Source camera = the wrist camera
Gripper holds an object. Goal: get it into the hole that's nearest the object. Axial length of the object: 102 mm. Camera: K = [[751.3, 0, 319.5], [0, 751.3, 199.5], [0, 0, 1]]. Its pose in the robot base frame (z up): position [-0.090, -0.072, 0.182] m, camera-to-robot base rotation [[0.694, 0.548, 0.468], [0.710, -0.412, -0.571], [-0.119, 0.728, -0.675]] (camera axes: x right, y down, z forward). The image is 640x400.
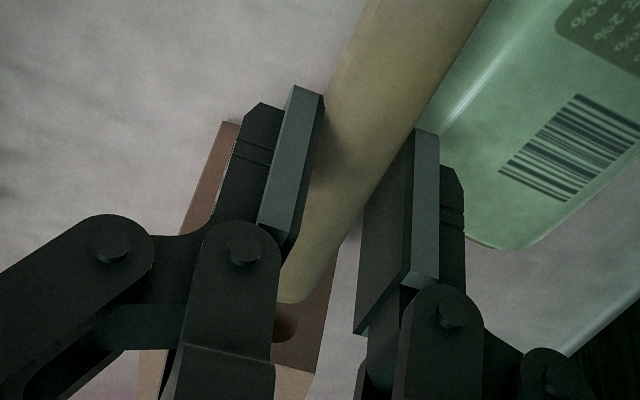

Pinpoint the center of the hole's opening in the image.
(263, 317)
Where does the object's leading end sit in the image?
(276, 279)
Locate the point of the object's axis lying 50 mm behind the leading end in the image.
(347, 149)
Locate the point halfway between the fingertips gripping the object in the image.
(345, 164)
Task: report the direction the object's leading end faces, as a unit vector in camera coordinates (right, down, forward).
[-0.32, 0.60, 0.73]
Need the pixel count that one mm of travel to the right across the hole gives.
3.7
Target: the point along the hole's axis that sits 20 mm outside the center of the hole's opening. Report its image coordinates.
(276, 274)
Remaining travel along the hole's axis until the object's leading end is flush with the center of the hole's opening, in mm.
18.4 mm
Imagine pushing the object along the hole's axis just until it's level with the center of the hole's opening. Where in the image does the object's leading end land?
(265, 318)
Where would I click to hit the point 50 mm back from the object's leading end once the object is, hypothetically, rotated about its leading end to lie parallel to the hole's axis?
(318, 138)
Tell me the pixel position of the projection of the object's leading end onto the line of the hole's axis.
(275, 278)
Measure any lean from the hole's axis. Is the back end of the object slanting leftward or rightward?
It slants rightward.
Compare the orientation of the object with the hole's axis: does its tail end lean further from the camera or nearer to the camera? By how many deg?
Nearer, 0.5 degrees
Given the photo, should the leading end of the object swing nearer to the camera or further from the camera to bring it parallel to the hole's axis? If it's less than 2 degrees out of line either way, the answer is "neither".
neither
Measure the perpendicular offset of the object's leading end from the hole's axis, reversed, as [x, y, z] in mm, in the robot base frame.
[-0.4, -0.3, -0.2]
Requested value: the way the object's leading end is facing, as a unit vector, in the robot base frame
[0.45, -0.89, -0.02]
